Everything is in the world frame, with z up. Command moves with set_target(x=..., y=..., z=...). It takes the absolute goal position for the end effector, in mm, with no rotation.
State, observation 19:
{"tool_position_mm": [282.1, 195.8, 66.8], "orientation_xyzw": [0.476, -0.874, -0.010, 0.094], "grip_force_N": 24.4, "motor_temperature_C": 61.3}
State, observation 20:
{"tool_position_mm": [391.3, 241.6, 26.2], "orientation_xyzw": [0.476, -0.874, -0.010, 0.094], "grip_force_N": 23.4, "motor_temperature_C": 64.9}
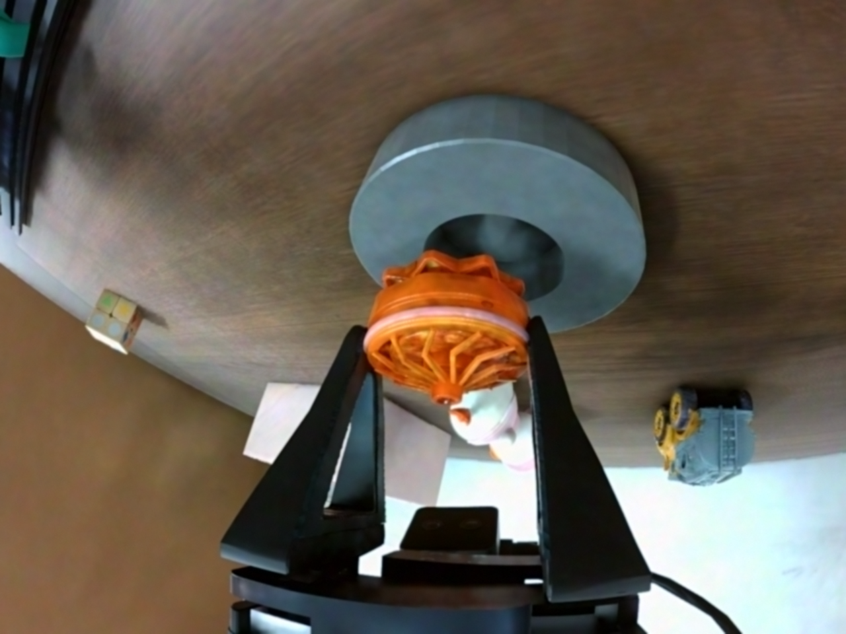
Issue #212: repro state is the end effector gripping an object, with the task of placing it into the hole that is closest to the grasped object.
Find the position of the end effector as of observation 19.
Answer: [282.1, 195.8, 66.8]
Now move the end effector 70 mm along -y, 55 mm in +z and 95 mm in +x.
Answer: set_target(x=486.3, y=171.6, z=81.2)
